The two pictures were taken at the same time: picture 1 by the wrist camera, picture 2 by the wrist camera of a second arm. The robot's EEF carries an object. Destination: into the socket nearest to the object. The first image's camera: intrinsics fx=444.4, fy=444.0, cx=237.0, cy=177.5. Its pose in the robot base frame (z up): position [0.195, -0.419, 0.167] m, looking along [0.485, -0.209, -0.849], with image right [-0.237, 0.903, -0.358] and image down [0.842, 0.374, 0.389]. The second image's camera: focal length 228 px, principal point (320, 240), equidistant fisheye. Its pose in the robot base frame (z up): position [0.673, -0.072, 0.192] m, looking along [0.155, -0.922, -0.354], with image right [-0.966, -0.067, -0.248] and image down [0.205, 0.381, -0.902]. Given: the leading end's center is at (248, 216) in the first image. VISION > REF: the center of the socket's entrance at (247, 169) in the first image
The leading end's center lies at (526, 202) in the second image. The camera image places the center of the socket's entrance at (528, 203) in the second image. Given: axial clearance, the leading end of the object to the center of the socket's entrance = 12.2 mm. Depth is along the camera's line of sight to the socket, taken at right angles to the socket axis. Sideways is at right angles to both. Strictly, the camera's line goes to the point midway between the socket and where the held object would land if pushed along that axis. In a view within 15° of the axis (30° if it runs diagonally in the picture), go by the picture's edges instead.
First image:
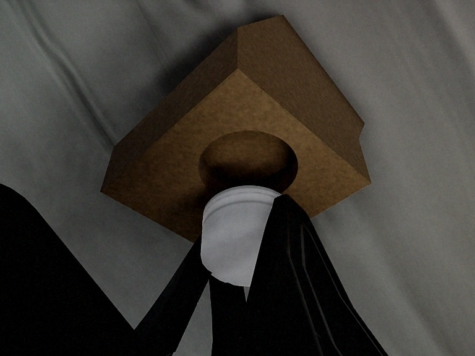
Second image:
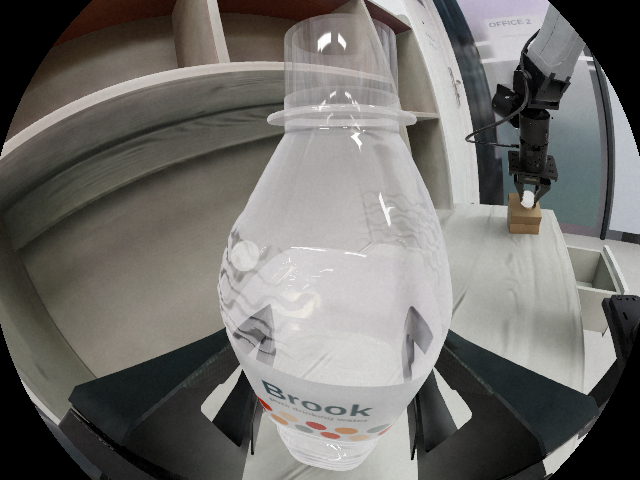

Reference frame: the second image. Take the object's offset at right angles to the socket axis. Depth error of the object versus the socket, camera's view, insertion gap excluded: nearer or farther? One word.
nearer
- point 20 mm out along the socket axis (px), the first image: (248, 211)
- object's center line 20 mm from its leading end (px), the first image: (249, 263)
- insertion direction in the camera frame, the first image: [0.00, -0.71, 0.70]
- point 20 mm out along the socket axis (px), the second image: (530, 196)
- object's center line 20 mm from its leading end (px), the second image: (528, 195)
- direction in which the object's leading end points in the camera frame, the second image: [0.49, 0.58, 0.65]
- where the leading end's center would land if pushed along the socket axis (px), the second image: (526, 206)
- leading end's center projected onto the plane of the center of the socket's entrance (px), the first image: (247, 191)
